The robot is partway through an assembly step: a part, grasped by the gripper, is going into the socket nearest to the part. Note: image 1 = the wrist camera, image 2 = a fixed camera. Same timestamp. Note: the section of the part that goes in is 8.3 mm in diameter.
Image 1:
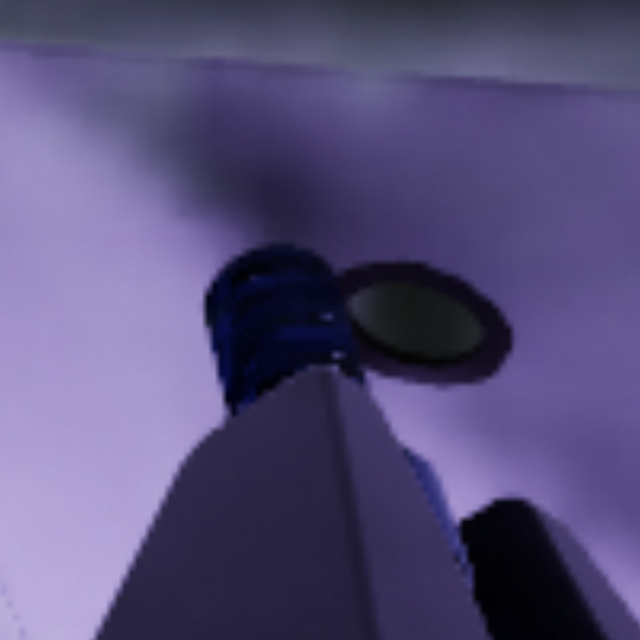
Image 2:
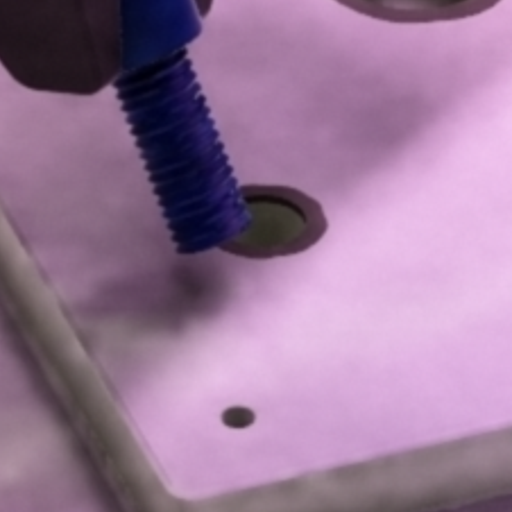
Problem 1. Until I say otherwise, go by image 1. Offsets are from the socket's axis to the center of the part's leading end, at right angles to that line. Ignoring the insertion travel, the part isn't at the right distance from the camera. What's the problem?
It's too close to the camera.
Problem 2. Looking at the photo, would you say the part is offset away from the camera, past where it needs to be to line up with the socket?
No
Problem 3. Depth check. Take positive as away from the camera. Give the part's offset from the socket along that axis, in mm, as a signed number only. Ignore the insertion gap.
-5
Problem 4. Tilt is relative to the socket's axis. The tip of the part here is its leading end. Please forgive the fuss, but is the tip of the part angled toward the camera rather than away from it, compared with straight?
No
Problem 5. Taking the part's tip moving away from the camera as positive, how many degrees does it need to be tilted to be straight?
-21°
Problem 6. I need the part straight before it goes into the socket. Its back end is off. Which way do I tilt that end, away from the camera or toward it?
Away from the camera.
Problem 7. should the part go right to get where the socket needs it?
yes
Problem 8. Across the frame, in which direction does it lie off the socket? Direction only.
left
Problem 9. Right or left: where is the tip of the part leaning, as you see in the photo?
left
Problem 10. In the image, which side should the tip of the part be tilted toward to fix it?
Right
